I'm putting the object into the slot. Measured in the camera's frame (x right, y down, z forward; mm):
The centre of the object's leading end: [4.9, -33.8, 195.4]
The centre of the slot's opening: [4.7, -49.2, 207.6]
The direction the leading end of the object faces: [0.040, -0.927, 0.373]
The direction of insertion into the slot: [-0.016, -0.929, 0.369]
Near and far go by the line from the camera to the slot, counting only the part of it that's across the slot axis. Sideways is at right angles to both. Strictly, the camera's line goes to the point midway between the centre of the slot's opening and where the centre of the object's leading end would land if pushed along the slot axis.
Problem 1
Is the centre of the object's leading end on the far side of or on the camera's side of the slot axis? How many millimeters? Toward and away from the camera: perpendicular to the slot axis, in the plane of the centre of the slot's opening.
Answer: 5.6 mm to the camera's side
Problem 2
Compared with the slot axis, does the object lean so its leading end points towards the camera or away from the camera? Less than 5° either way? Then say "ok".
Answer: ok
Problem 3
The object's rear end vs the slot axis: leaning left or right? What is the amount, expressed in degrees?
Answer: 3° left
